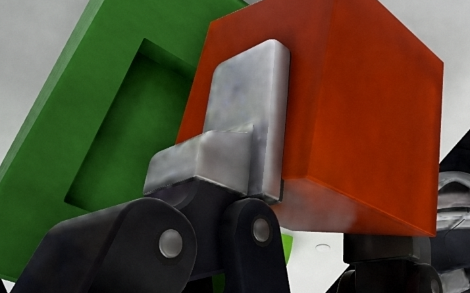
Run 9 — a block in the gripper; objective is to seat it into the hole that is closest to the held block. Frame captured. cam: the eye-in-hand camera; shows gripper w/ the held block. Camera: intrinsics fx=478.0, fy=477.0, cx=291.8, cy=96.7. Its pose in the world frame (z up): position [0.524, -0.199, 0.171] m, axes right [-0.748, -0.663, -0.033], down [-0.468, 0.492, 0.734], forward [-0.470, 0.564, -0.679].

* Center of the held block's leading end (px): (252, 130)
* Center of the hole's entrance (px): (186, 150)
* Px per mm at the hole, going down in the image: 3.2
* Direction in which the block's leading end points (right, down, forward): [-0.72, 0.17, 0.67]
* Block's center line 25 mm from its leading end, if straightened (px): (303, 113)
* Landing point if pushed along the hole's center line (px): (231, 136)
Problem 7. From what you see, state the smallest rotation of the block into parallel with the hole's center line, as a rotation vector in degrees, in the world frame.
[0, 3, 8]
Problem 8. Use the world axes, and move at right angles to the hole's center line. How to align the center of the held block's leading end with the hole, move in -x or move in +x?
+x
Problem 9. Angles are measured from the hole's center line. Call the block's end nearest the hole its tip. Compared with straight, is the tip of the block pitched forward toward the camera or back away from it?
The tip is pitched forward toward the camera.
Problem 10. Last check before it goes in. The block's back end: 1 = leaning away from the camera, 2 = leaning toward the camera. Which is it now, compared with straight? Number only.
1
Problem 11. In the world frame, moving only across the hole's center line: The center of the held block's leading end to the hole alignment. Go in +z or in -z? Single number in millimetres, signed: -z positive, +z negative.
-11
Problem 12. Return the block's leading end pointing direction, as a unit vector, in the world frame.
[0.15, 0.94, -0.31]
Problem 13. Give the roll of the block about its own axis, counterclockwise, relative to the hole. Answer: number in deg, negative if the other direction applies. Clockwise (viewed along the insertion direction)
6.4
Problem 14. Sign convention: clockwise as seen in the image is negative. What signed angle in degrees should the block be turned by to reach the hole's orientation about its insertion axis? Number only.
-6.4
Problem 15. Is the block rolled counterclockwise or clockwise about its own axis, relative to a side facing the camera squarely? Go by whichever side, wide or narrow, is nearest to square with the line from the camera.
Clockwise
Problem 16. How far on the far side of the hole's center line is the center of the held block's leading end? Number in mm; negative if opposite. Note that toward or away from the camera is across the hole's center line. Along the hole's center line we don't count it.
17
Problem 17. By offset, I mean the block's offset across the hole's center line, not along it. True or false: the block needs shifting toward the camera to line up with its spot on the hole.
True
